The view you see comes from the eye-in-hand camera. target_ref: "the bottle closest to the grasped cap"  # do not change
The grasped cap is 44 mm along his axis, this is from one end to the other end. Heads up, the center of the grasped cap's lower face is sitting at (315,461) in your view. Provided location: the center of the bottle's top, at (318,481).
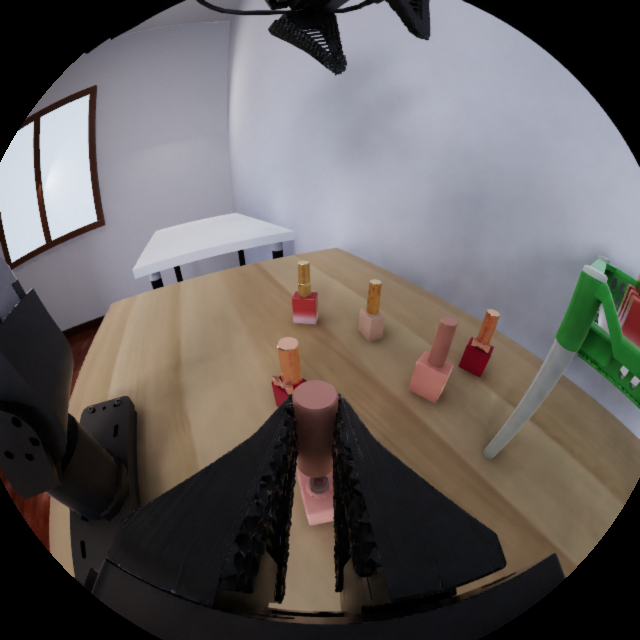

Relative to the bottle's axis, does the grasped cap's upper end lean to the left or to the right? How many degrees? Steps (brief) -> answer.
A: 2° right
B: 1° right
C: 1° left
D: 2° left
Lower end at (315,461)
30 mm back along its center line: (315,420)
If it were straight, that would be at (313,427)
The difference has a component of 2.3 px to the right
At about 2.76 px/mm, that's 2.3 / 2.76 = 0.8 mm
Its upper end leans asin(0.8 / 30) = 2° that way, so its lower end points to the left
Answer: A
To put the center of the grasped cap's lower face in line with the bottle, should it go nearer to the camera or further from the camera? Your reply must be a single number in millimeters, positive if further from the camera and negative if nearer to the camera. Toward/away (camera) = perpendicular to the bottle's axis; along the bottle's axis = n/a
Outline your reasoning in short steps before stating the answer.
Lower end at (315,461), bottle at (318,481)
Gap along the axis ≈ 27.6 mm
Pushed straight on, it lands at (317,481)
Its miss has a component of 0.5 px nearer to the camera
Scale that way ≈ 1.62 px/mm
Offset = 0.5 / 1.62 = 0.3 mm
Answer: +0.3
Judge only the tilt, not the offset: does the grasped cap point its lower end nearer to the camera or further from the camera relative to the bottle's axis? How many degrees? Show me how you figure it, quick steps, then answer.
If it were straight, the grasped cap would be seen about 25° from end-on
It's seen about 31° from end-on
Its upper end leans 31 - 25 = 6° further from the camera, so its lower end points nearer to the camera
Answer: 6° nearer
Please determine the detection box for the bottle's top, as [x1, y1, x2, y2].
[309, 472, 328, 489]
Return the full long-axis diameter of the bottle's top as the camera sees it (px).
19
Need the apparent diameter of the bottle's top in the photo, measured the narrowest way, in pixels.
16
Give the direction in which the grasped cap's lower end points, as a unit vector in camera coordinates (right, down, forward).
[-0.01, 0.90, 0.44]
